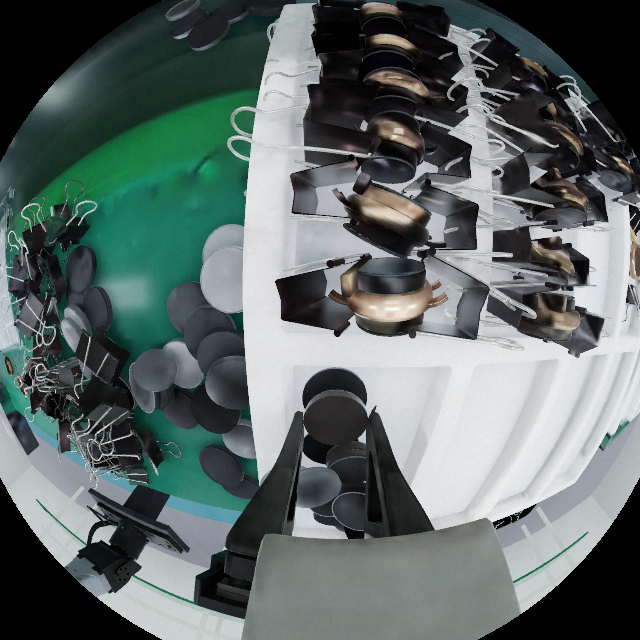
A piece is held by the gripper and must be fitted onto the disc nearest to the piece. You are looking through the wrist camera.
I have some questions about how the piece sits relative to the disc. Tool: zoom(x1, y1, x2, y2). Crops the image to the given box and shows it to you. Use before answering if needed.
zoom(270, 330, 390, 450)
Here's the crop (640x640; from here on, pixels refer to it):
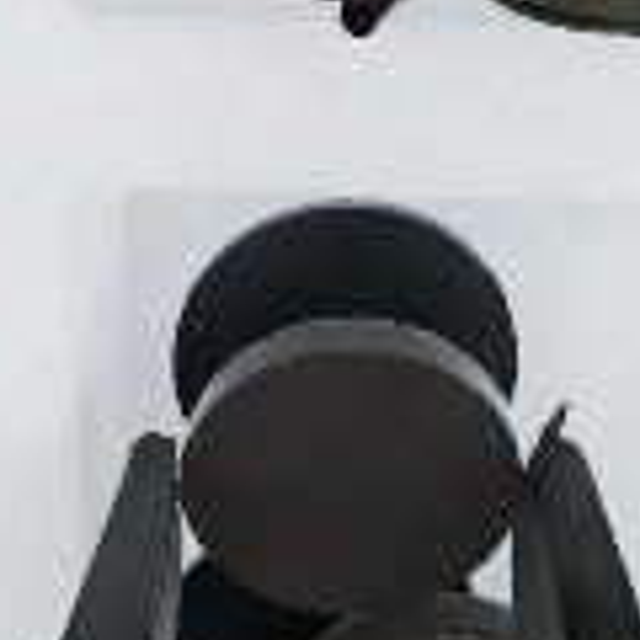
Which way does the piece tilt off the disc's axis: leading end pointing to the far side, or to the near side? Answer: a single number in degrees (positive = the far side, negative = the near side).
0
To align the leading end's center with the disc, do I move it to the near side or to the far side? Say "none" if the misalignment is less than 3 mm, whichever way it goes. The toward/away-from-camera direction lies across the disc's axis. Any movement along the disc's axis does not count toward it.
none
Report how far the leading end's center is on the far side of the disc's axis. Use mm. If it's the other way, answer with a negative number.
0.1
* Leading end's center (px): (350, 454)
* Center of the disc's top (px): (347, 372)
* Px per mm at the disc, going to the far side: 7.2
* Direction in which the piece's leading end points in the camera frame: [0.05, -0.25, 0.97]
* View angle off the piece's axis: 36 deg
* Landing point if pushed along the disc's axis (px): (347, 373)
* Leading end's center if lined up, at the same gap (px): (350, 453)
